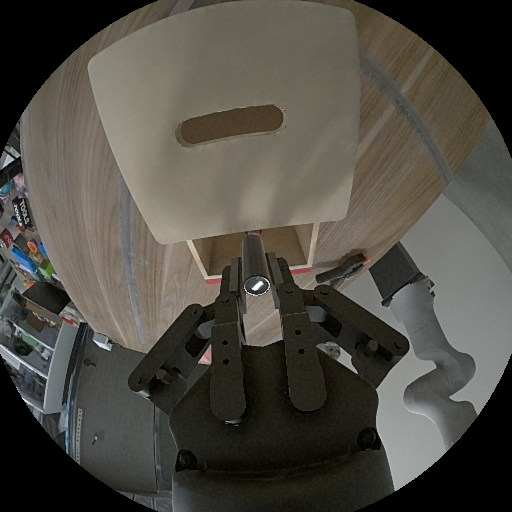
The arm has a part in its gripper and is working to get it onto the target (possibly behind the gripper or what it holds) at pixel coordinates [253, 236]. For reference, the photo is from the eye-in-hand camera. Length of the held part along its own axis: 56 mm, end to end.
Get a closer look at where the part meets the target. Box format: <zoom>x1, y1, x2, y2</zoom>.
<zoom>190, 200, 290, 300</zoom>
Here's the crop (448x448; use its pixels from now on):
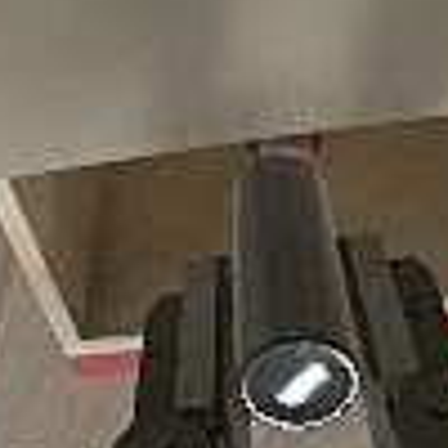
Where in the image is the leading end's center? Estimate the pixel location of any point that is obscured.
x=279, y=195
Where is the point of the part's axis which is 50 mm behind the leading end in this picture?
x=297, y=358
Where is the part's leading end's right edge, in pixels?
x=325, y=190
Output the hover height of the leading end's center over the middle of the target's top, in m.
0.0126 m
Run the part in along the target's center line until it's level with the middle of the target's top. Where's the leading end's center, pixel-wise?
x=275, y=154
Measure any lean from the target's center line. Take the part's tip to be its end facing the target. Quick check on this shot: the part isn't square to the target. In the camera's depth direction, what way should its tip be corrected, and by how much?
Toward the camera, 14°
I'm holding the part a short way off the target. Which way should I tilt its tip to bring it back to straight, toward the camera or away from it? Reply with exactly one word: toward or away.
toward
